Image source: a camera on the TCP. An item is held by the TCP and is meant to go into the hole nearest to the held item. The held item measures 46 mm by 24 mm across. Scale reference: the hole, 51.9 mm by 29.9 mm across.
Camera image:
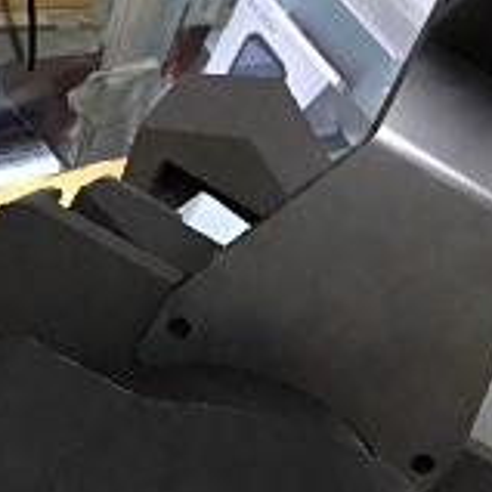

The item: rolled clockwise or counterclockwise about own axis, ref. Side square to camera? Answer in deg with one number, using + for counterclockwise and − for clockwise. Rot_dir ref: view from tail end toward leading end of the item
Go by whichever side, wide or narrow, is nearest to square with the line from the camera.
-21.3
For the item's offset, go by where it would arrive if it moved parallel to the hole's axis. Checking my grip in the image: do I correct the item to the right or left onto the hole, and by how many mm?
Left, 15 mm
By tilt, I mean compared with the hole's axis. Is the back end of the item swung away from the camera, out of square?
Yes
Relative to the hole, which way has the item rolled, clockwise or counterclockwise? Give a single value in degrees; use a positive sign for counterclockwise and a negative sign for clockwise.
-13.0
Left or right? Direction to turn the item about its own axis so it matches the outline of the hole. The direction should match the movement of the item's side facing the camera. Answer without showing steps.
Left
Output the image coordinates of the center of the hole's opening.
[204, 210]
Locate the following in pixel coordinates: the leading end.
[233, 229]
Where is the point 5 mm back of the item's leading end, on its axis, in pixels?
[229, 239]
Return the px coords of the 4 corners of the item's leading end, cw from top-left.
[179, 207], [204, 188], [290, 253], [258, 265]
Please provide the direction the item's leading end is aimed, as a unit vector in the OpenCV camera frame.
[0.42, -0.79, 0.45]
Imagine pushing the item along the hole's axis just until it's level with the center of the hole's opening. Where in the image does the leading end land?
[237, 222]
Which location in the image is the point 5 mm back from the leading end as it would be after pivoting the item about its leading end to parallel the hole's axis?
[229, 238]
